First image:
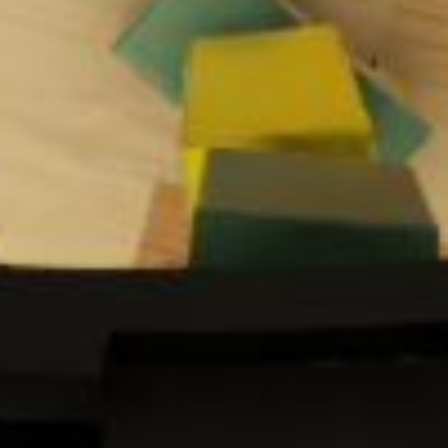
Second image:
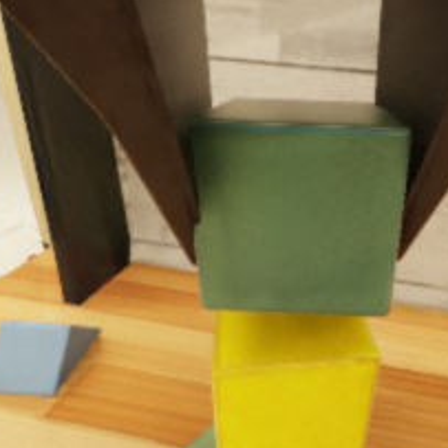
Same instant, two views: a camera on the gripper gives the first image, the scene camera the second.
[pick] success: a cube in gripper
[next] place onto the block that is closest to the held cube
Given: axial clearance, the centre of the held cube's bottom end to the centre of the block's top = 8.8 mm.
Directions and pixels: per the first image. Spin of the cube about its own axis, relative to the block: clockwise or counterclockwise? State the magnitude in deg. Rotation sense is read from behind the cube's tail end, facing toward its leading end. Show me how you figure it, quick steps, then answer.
Across its leading end, its midline runs from (195, 237) to (402, 255)
Matched to the block, that would run from (195, 257) to (402, 235)
So it's rolled about 12° clockwise
Answer: clockwise, 12°

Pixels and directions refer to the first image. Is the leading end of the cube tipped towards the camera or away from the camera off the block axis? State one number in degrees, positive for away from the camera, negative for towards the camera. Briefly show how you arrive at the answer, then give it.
If it were straight, the cube would be seen about 26° from end-on
It's seen about 21° from end-on
Its tail end leans 26 - 21 = 5° towards the camera, so its leading end points away from the camera
Answer: 5
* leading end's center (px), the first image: (299, 248)
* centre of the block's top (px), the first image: (284, 223)
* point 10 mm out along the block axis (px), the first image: (287, 252)
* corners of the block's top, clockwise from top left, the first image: (175, 146), (371, 125), (387, 293), (199, 314)
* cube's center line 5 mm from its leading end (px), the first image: (300, 260)
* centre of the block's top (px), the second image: (289, 308)
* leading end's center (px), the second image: (300, 270)
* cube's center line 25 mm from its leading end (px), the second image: (303, 134)
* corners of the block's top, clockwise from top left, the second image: (216, 271), (343, 265), (383, 356), (210, 372)
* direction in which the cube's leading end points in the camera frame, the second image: [-0.03, 0.92, 0.39]
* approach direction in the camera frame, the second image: [-0.07, 0.88, 0.46]
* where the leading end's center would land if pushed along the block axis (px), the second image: (298, 308)
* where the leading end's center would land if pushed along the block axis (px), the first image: (295, 223)
